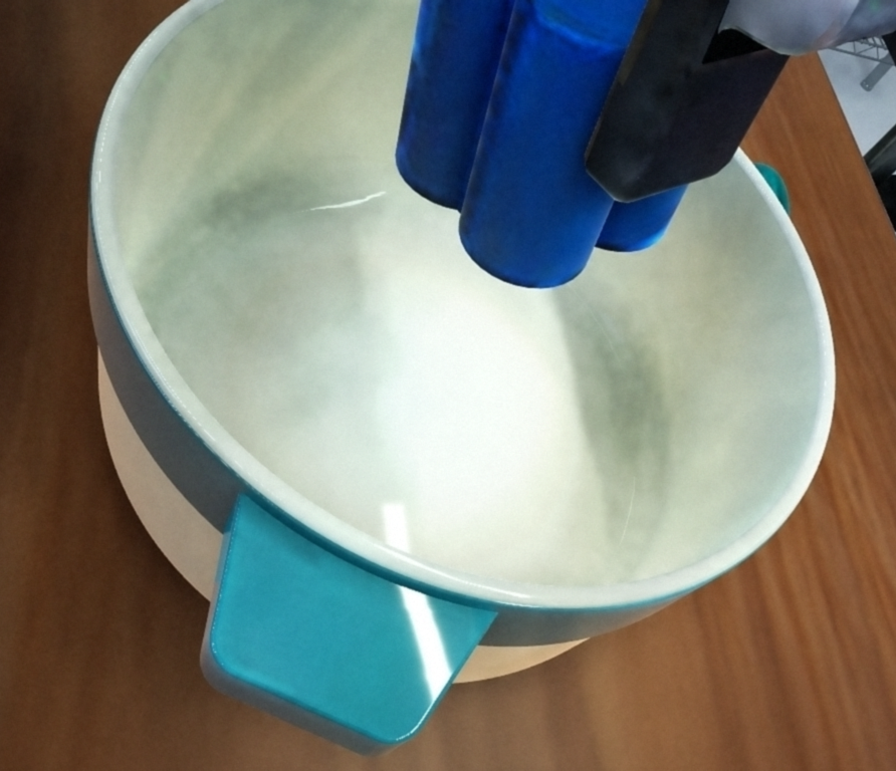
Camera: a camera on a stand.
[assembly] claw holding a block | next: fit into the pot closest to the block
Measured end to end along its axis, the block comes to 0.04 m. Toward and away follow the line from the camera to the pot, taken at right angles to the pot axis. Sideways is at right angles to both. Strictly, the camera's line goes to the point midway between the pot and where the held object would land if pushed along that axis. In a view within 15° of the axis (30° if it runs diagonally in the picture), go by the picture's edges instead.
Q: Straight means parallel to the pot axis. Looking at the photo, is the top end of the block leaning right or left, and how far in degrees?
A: Left, 10°
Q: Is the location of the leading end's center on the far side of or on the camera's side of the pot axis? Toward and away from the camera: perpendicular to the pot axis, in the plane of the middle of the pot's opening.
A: far side
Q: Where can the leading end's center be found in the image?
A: x=532, y=187
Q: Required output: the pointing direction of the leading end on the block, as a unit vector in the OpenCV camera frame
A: [-0.22, 0.57, 0.79]
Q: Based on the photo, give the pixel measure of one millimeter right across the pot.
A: 6.3
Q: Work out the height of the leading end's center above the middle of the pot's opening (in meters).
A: 0.0059
